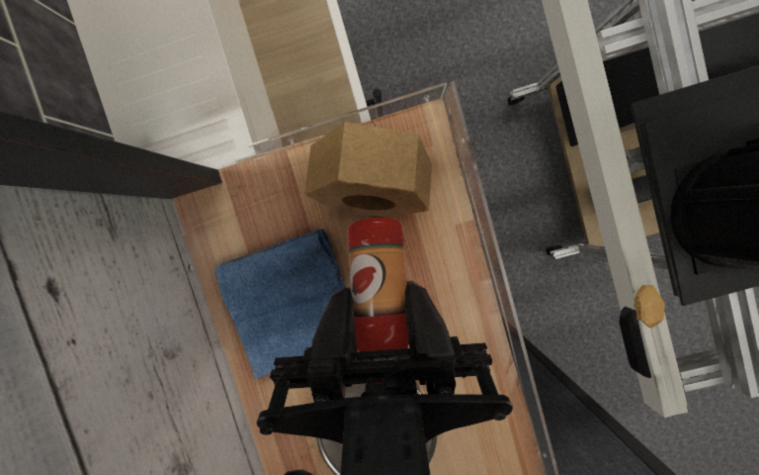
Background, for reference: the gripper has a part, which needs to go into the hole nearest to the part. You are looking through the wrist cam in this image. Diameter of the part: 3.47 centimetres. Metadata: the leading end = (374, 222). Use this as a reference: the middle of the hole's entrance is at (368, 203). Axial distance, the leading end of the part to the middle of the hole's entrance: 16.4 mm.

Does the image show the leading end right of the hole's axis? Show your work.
Leading end at (374, 222), hole at (368, 203)
Gap along the axis ≈ 16.4 mm
Pushed straight in, it lands at (377, 197)
Its miss has a component of 7.8 px right
Scale that way ≈ 1.54 px/mm
Offset = 7.8 / 1.54 = 5.1 mm
Final answer: yes

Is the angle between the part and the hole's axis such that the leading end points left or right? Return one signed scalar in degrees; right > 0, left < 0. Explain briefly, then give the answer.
Leading end at (374, 222)
50 mm back along its center line: (380, 306)
If it were straight, that would be at (366, 306)
The difference has a component of 13.4 px right
At about 1.72 px/mm, that's 13.4 / 1.72 = 7.8 mm
Its back end leans asin(7.8 / 50) = 9° that way, so its leading end points left
Final answer: -9

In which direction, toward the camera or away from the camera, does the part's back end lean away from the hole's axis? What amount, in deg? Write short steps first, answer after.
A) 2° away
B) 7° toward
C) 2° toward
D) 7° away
If it were straight, the part would be seen about 79° from end-on
It's seen about 77° from end-on
Its back end leans 79 - 77 = 2° toward the camera, so its leading end points away from the camera
Final answer: C

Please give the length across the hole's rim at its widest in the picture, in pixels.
54 px

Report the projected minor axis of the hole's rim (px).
14 px

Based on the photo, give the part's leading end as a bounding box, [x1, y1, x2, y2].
[348, 216, 400, 228]

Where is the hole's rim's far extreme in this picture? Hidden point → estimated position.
(368, 209)

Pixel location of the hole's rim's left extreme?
(341, 200)

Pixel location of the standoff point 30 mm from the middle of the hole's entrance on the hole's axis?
(364, 247)

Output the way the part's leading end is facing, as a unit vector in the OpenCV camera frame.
[-0.07, -0.98, 0.18]

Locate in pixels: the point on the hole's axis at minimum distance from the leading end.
(366, 227)

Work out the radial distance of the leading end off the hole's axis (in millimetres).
17.7 mm
